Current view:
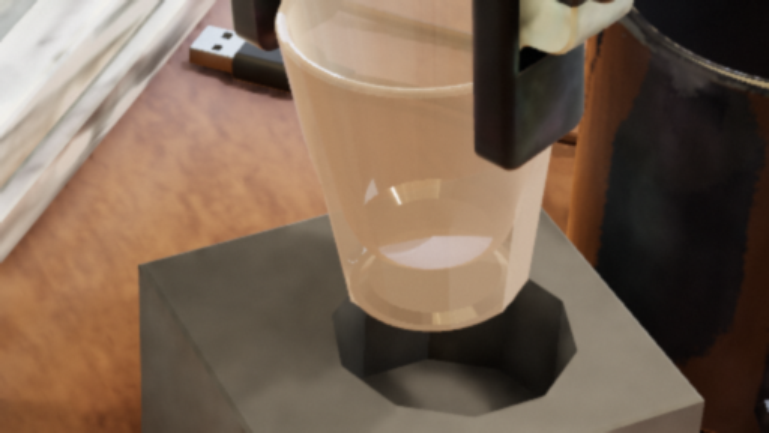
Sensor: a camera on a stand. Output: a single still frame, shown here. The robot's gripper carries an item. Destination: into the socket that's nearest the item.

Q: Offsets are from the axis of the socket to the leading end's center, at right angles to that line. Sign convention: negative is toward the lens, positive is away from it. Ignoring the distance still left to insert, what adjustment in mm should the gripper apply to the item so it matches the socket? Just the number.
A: -5.5
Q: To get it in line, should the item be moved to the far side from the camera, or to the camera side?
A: To the camera side, 5.5 mm.
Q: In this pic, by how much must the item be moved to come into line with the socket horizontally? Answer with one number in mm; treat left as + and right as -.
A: -4.3 mm
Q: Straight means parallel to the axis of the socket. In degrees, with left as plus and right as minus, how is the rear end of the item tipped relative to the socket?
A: +5°
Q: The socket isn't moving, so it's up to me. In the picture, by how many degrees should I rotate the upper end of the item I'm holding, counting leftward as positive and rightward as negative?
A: -5°
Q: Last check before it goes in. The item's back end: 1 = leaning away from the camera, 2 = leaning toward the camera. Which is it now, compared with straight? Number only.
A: 1
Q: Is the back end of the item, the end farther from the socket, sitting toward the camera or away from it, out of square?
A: Away from it
